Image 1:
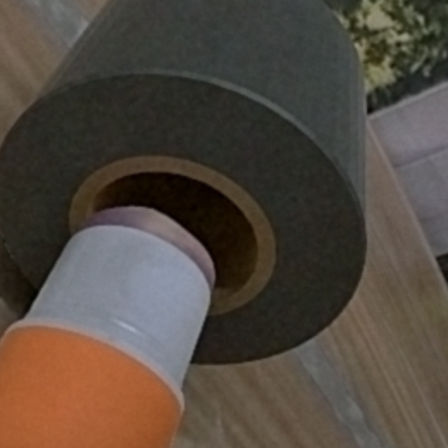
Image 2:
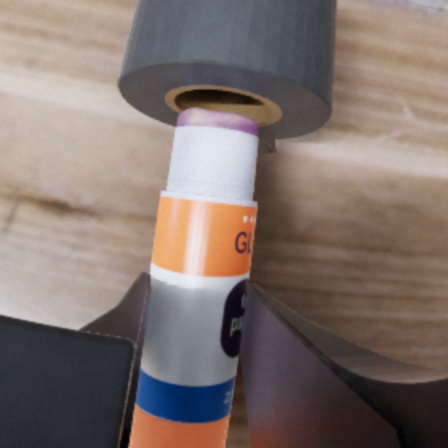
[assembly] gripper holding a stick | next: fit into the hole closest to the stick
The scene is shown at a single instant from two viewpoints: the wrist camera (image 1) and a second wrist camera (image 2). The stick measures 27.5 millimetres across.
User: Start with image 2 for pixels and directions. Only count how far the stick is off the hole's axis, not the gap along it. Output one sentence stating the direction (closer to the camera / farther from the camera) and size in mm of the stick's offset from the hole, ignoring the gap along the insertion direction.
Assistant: The stick is 3.7 mm farther from the camera.

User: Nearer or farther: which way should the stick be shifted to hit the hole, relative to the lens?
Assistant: Nearer

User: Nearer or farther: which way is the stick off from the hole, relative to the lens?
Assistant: Farther

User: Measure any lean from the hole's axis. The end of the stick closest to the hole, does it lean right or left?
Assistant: It leans left.

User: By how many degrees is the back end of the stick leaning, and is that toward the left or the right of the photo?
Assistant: 2°, toward the right.

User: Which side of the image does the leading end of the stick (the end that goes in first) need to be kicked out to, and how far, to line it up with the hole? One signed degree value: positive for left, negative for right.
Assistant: -2°

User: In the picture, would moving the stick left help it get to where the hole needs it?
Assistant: No

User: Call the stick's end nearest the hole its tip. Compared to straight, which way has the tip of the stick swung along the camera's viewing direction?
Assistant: Toward the camera

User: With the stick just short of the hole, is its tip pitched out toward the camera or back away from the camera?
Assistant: Out toward the camera

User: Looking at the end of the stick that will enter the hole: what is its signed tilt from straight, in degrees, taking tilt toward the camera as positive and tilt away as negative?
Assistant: 8°
